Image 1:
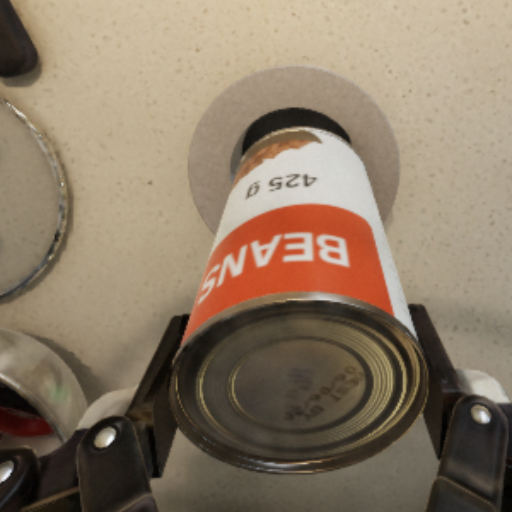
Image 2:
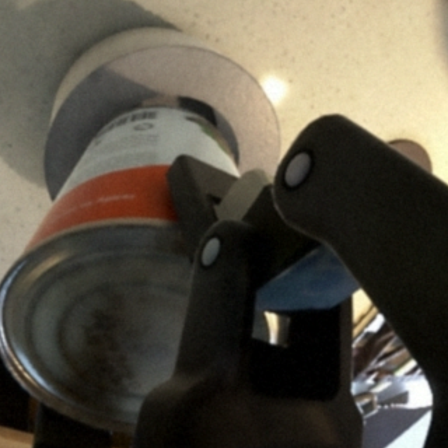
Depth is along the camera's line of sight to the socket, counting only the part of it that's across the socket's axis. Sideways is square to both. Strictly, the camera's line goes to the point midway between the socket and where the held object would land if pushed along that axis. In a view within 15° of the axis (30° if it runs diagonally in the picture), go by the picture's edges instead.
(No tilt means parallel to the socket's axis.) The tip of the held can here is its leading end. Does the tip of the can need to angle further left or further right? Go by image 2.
Further left
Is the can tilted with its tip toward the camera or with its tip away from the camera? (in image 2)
It's tilted 10° with its tip away from the camera.
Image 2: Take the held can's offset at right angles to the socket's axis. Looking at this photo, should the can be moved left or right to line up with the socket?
It should be moved right.
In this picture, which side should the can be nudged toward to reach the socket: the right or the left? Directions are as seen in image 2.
It should be nudged toward the right.
